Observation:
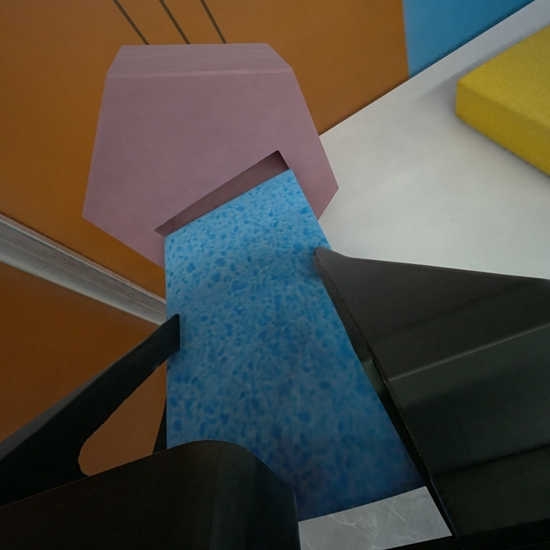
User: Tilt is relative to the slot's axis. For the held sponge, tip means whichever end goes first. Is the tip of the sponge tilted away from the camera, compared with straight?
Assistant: No

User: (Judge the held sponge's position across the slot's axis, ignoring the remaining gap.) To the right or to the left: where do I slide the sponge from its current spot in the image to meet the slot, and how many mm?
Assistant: To the left, 3.8 mm

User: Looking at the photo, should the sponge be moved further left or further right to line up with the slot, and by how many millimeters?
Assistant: Further left, 3.8 mm

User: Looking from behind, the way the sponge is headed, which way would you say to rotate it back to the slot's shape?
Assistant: Counterclockwise.

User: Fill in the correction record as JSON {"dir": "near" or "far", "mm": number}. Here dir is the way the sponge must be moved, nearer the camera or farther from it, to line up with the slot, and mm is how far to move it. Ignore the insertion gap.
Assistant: {"dir": "near", "mm": 5.7}

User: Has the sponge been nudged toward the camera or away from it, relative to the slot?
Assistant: Away from it

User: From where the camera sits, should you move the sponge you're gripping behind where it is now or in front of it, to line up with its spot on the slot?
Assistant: In front
